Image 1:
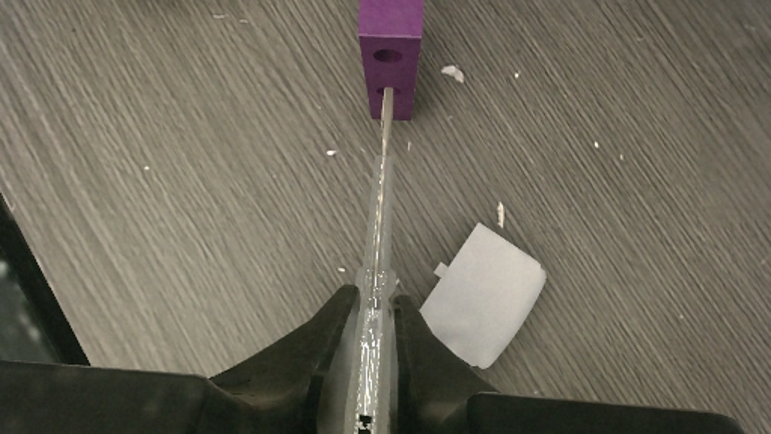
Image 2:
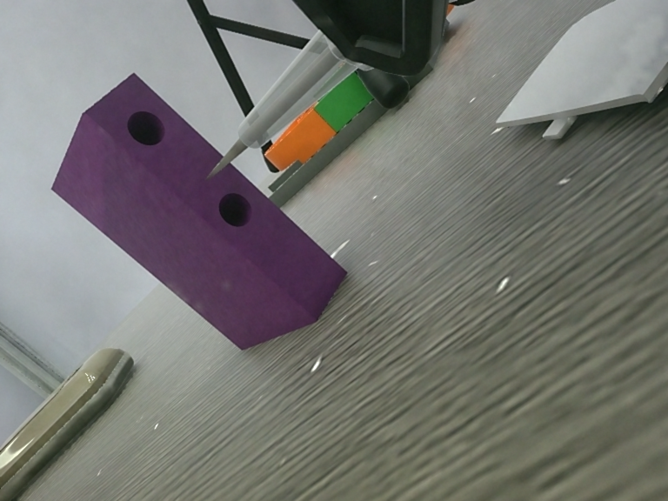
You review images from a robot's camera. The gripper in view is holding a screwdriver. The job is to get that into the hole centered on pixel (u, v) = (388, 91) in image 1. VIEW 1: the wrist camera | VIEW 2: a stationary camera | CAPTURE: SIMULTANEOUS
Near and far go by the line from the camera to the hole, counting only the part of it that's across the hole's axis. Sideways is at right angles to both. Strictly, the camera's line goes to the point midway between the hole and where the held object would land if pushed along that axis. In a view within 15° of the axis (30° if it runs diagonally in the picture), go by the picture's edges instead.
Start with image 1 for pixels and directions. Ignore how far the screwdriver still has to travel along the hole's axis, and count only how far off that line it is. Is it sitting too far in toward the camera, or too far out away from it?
Too far in toward the camera

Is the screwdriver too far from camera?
No
